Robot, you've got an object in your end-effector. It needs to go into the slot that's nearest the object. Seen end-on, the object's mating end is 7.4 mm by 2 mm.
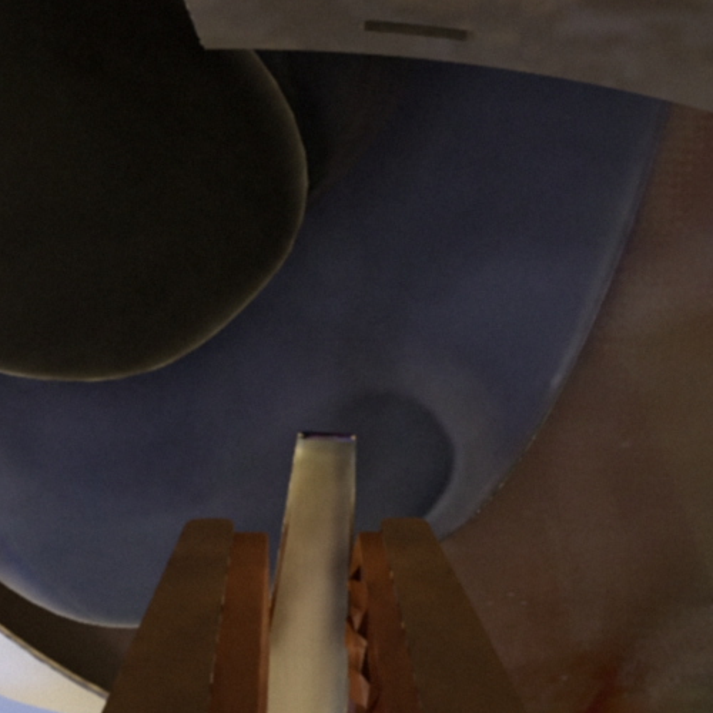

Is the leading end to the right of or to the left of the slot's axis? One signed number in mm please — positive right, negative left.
-5.8
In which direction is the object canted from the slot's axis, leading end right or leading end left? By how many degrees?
Right, 3 degrees
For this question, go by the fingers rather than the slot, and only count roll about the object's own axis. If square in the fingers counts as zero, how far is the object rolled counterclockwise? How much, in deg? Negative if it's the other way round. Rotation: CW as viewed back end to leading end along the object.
0
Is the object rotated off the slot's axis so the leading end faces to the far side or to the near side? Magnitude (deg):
Near side, 7 degrees
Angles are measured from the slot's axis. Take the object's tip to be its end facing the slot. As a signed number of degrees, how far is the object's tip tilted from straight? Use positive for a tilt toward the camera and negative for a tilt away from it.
+7°
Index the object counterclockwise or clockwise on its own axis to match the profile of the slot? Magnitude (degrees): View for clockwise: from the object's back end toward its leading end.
Clockwise, 1 degree
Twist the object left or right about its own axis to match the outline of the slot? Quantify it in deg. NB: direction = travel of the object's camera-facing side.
Right, 1 degree
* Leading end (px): (326,436)
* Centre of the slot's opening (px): (420,30)
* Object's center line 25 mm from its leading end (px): (303,671)
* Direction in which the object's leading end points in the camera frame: [0.05, -0.86, -0.51]
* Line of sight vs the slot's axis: 75 degrees
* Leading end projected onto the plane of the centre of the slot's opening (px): (340,28)
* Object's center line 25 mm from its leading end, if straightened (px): (312,693)
